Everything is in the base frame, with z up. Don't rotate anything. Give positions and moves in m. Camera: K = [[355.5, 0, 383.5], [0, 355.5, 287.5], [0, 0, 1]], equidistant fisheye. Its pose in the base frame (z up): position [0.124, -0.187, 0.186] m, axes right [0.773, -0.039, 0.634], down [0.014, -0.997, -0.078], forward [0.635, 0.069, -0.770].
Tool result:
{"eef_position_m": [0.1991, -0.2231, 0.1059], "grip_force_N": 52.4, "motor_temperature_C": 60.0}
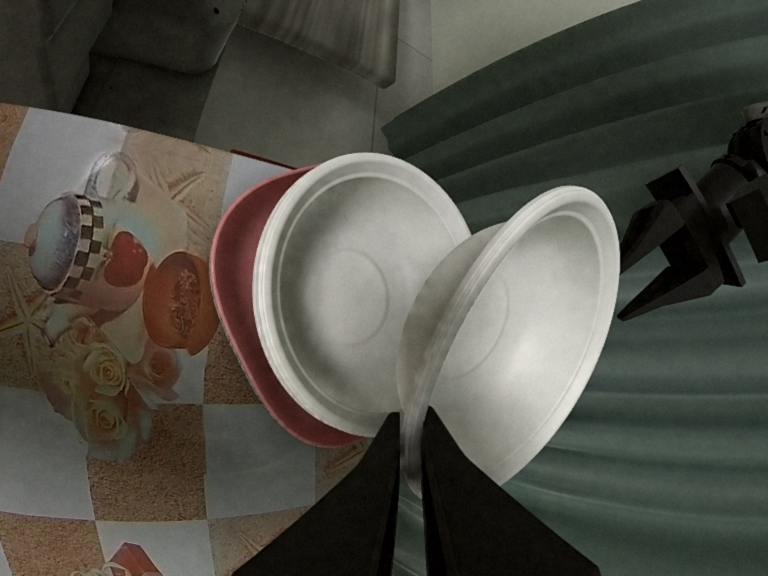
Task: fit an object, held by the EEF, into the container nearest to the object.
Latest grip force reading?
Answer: 52.4 N

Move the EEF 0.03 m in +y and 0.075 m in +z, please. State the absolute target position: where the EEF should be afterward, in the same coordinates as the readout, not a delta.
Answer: [0.1991, -0.1931, 0.1809]

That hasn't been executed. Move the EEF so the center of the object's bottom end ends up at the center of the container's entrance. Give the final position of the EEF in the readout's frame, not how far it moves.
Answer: [0.1794, -0.2058, 0.0824]
